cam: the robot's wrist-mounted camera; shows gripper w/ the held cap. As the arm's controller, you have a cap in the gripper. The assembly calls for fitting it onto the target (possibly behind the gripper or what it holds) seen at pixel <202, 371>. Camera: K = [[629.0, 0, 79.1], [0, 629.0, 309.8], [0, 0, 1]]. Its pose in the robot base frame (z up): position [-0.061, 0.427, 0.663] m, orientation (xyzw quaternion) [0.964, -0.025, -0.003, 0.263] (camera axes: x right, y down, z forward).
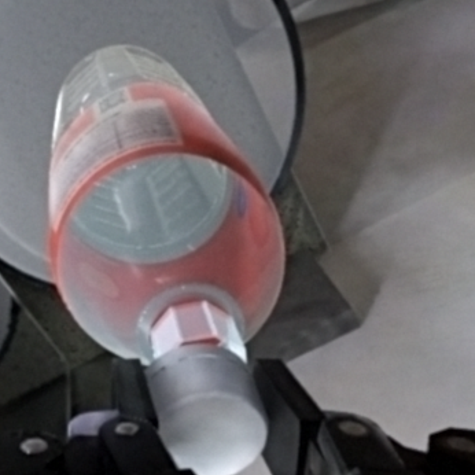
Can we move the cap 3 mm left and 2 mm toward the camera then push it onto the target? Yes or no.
No. That move goes the wrong way. Tilt the cap's rear end 3° toward the camera, pivoting on its leading end. Move the cap 3 mm right and 2 mm toward the camera. Then guide it straight on.
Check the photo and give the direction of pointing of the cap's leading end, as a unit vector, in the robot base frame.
[-0.01, 0.04, -1.00]
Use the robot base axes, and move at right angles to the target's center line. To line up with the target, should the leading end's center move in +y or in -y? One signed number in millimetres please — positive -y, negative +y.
-3
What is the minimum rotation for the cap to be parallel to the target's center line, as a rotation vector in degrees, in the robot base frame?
[-2, -1, 0]
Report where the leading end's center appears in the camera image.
(194, 388)
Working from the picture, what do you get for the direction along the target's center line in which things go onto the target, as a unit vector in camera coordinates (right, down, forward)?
[-0.01, -0.51, 0.86]
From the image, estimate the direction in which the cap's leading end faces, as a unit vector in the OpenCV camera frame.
[-0.02, -0.54, 0.84]
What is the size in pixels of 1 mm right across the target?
3.7
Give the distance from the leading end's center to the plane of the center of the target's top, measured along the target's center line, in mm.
3 mm
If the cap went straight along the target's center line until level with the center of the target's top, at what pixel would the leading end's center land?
(192, 381)
